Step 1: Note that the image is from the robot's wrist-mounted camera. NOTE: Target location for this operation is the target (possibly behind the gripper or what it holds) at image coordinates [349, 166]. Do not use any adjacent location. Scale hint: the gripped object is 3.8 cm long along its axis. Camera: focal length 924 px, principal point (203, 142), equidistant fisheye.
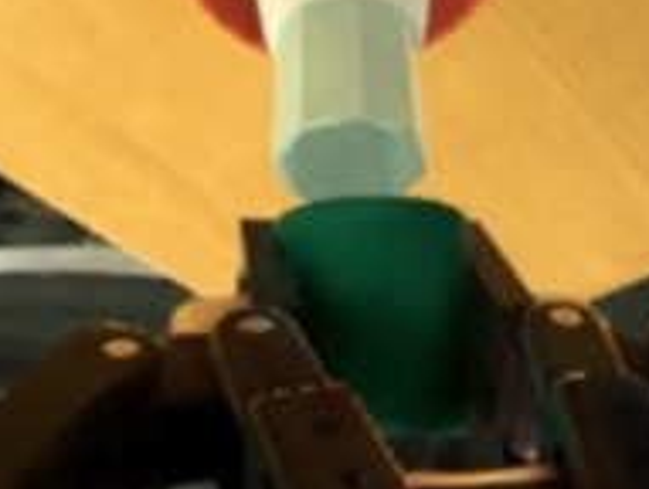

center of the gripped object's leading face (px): (371, 217)
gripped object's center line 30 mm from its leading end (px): (372, 388)
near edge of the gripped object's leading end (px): (370, 192)
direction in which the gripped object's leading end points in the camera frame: [0.03, -0.95, 0.31]
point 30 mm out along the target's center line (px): (353, 307)
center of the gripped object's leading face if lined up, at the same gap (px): (351, 219)
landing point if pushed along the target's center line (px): (368, 164)

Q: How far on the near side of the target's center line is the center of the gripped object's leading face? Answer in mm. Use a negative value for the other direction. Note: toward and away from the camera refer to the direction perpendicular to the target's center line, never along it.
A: 0

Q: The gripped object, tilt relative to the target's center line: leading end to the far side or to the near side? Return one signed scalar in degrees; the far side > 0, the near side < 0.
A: -22

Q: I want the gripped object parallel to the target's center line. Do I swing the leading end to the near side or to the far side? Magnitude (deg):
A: far side, 22 degrees

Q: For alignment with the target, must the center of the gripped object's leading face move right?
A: no
